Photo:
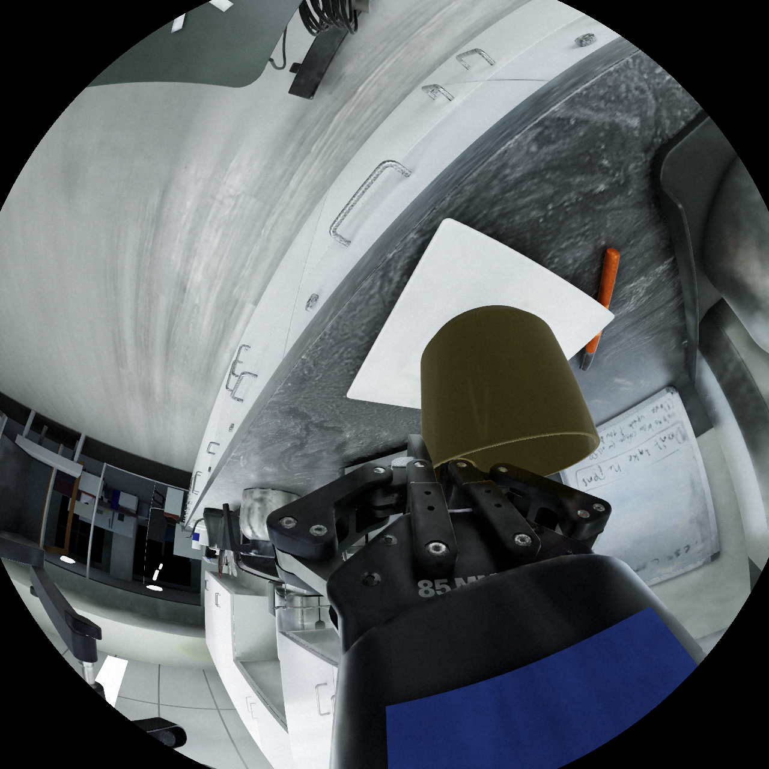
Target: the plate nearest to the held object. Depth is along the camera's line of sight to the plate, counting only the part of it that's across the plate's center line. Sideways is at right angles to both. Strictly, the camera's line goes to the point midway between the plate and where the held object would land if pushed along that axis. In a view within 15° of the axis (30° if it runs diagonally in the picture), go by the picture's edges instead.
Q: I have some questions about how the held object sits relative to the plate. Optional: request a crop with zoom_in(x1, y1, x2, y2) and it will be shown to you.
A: zoom_in(289, 30, 769, 510)
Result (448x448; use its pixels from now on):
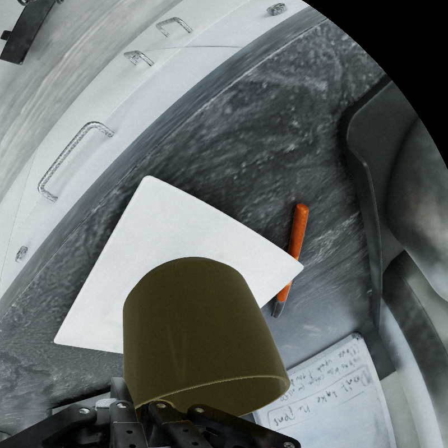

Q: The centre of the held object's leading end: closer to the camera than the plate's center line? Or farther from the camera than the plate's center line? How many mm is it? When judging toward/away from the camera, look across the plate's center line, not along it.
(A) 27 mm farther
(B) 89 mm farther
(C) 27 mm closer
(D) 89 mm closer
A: C

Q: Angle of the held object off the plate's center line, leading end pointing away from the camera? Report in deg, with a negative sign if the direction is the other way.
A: 0

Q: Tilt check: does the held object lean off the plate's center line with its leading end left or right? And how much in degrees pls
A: 3° right
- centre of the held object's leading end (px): [183, 293]
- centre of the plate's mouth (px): [184, 302]
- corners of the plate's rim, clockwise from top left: [157, 180], [300, 269], [192, 359], [61, 337]
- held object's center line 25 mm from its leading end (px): [190, 319]
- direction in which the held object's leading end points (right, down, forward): [-0.01, -0.84, 0.53]
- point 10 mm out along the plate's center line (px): [187, 311]
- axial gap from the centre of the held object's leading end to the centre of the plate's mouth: 11 mm
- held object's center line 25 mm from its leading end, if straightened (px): [191, 319]
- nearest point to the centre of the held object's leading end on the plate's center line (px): [188, 312]
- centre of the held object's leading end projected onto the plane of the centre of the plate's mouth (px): [179, 283]
